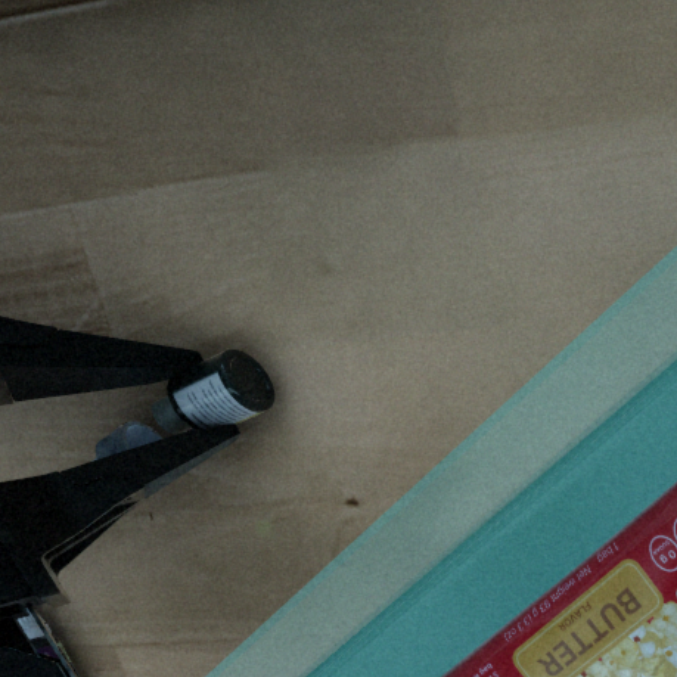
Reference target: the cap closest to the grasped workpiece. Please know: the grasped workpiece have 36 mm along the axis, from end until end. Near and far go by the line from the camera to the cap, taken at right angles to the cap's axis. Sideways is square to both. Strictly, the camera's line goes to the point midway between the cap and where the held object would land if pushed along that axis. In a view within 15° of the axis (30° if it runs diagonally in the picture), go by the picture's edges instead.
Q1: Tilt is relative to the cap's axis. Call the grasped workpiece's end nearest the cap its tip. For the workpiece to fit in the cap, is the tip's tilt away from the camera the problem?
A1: Yes
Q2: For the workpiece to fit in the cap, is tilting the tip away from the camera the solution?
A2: No
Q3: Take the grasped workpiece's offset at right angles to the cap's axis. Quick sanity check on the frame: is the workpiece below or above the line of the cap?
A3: Above
